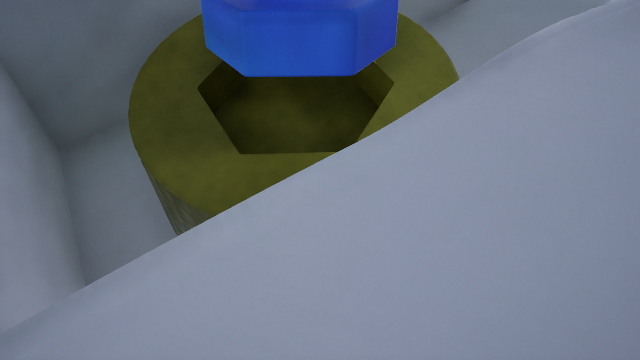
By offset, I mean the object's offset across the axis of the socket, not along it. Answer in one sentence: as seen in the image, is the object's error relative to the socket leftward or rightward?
Its error is rightward.

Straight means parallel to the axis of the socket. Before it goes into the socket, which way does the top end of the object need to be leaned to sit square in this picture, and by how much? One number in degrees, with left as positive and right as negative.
2°

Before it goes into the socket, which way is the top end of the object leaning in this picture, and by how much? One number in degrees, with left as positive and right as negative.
-2°

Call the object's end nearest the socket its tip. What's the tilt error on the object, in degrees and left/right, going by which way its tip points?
2° left

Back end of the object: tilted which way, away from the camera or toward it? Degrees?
Away from the camera, 22°

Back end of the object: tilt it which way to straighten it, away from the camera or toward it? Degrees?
Toward the camera, 22°

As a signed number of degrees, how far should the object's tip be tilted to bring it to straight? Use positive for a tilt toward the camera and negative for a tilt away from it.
-22°

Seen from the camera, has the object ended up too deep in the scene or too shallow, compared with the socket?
Too deep
